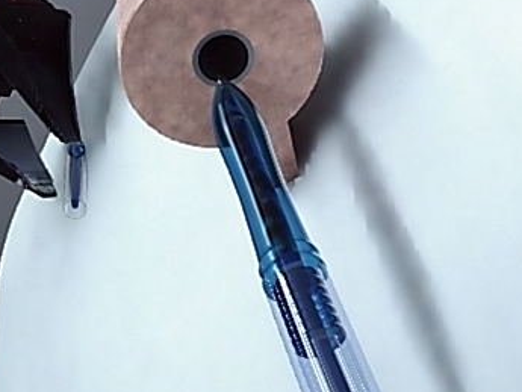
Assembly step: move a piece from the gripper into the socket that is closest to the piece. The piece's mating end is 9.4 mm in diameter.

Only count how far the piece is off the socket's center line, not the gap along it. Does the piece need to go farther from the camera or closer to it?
Closer to the camera, by 2 mm.

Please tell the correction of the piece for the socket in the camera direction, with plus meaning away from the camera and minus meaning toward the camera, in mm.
-2 mm

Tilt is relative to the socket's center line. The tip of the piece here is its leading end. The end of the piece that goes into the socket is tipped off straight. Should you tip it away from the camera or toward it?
away

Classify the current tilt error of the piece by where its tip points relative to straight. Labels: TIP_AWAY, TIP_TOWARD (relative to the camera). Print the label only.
TIP_TOWARD

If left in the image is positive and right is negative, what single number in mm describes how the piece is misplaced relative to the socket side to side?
+2 mm
